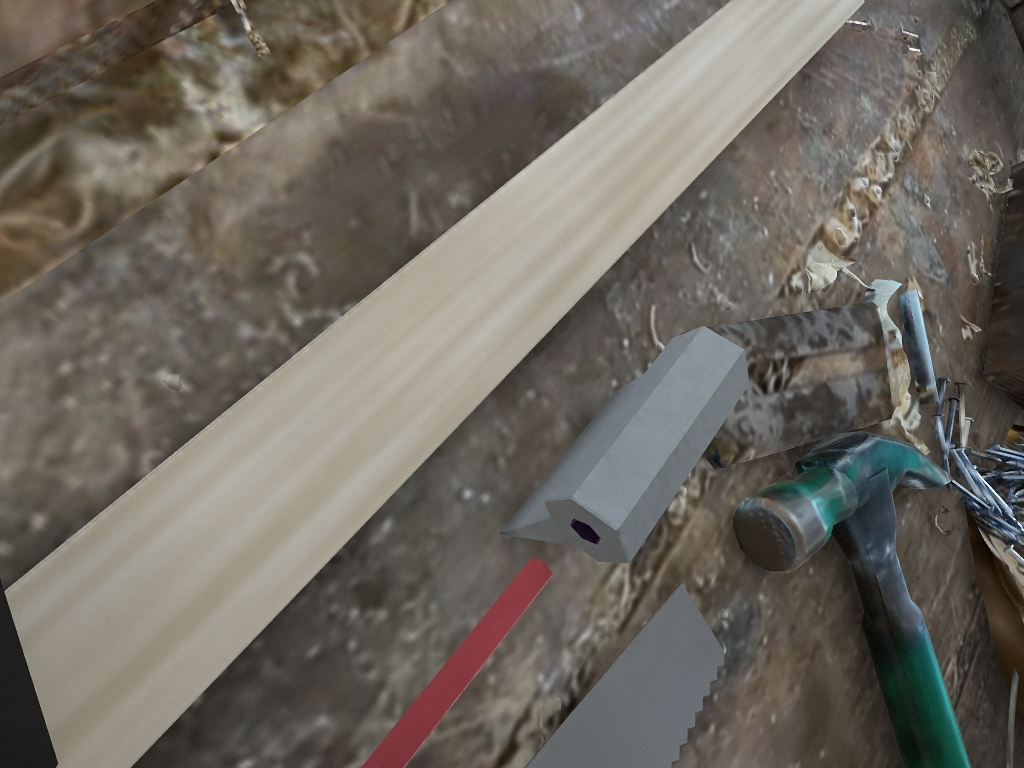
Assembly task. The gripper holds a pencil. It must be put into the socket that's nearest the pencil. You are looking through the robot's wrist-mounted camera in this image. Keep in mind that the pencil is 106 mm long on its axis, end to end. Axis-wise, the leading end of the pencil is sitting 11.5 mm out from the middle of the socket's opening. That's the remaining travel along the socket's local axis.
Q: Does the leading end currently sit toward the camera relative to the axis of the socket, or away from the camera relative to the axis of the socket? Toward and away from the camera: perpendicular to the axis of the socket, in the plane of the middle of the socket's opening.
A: Away
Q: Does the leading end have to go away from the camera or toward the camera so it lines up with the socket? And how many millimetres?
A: Toward, 1.7 mm
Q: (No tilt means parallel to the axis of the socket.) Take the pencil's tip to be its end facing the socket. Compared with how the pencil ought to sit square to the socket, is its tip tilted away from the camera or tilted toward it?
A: Away from the camera
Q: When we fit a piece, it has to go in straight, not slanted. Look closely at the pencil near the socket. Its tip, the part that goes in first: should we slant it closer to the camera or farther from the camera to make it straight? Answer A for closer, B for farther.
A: A
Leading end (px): (540, 568)
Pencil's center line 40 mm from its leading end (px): (404, 740)
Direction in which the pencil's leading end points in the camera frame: [0.59, -0.55, 0.59]
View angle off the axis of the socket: 67°
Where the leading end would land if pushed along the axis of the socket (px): (572, 525)
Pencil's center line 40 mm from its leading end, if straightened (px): (406, 747)
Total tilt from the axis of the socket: 8°
